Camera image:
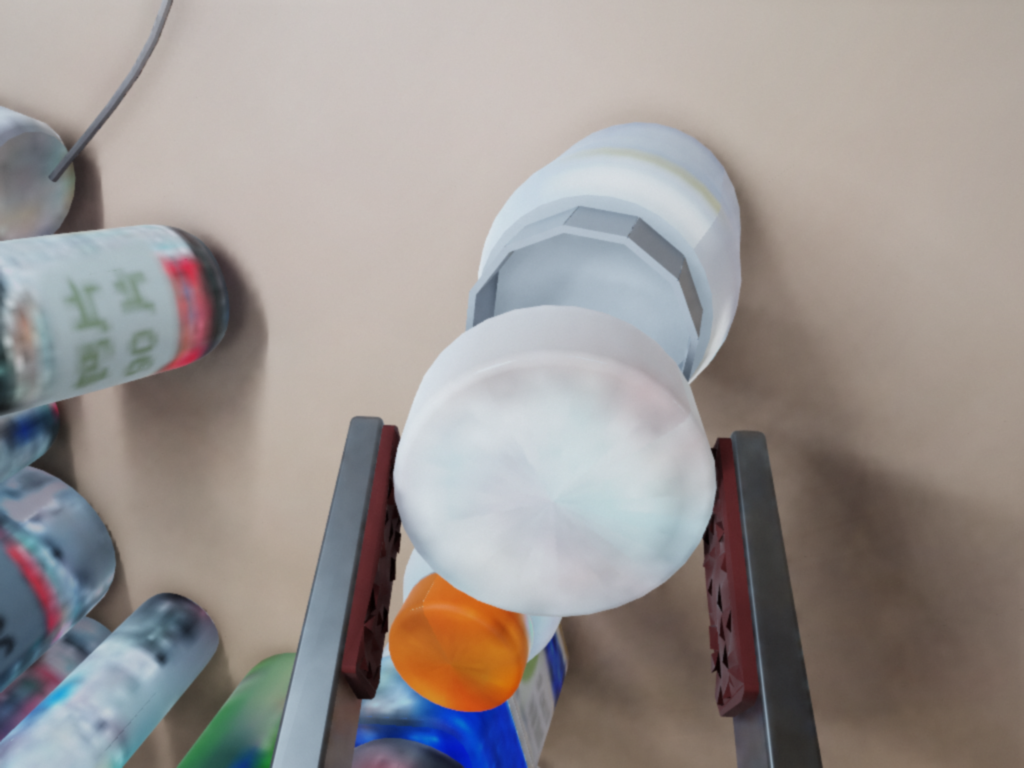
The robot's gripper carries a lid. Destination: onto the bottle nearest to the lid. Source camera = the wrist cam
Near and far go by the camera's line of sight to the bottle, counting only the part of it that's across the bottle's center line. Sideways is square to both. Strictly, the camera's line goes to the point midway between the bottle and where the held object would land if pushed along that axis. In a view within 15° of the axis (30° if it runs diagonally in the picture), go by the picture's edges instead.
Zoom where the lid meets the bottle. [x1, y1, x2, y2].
[340, 110, 850, 620]
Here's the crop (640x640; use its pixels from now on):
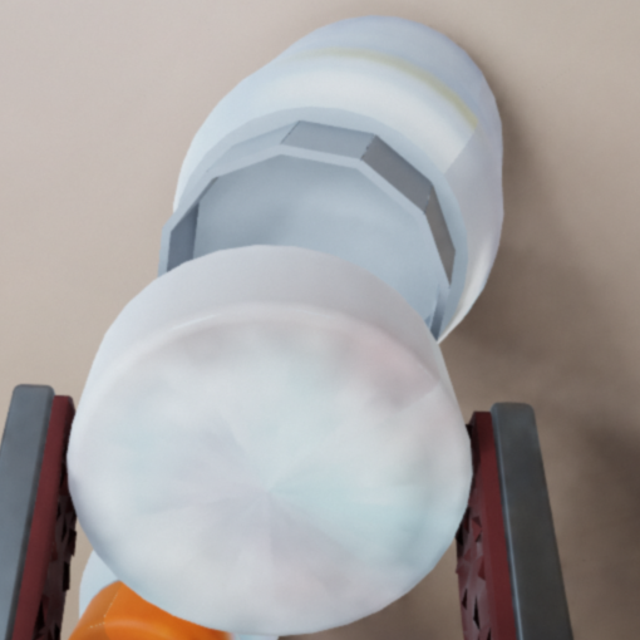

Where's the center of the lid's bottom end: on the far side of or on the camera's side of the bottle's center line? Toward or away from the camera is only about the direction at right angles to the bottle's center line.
Far side

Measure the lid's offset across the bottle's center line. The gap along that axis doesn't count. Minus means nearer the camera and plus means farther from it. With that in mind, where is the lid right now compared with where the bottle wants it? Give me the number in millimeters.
+11.3 mm

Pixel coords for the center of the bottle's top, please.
(295, 293)

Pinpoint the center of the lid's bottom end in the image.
(267, 407)

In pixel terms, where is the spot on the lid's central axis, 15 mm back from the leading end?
(267, 468)

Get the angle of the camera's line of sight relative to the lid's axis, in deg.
32°

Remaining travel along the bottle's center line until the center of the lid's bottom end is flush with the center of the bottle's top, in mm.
15.2 mm

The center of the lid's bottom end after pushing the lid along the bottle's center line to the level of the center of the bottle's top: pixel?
(288, 362)

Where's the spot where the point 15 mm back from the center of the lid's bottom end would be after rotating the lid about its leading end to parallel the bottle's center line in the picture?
(243, 461)
